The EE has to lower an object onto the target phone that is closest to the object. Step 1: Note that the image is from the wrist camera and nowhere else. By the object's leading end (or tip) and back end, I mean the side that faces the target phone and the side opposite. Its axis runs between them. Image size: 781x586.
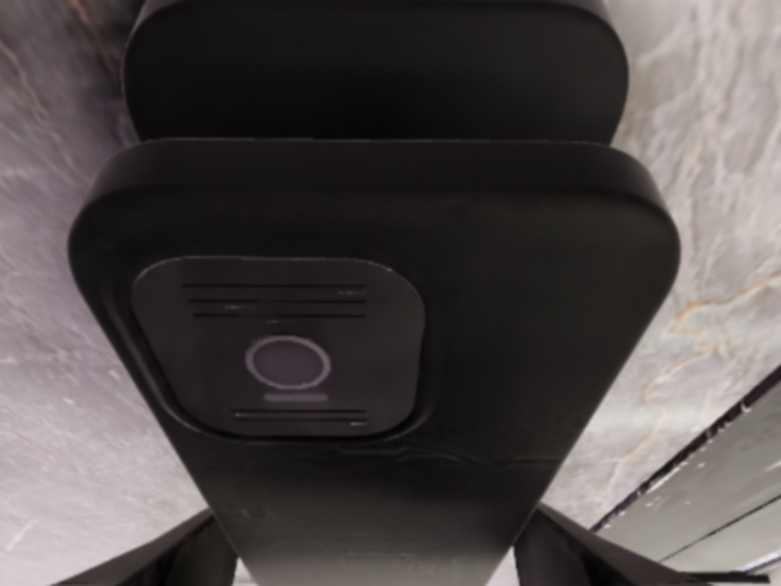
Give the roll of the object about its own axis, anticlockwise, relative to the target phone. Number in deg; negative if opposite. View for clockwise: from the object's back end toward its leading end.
0
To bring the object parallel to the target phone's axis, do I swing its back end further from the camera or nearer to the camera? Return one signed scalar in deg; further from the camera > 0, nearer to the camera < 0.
+3
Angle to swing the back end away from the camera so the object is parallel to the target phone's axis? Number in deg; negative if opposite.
+3
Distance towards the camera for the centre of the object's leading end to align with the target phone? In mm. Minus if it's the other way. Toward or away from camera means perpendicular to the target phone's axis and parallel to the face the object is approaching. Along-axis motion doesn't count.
+3.1
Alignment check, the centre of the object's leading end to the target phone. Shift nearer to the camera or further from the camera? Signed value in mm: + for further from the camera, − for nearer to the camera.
-3.1
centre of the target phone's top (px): [373, 364]
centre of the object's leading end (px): [372, 458]
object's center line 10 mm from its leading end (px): [372, 497]
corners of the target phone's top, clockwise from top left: [93, 20], [658, 25], [471, 484], [273, 482]
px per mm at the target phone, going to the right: 4.0
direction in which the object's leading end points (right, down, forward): [0.00, -0.84, 0.54]
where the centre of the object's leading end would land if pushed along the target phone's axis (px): [373, 371]
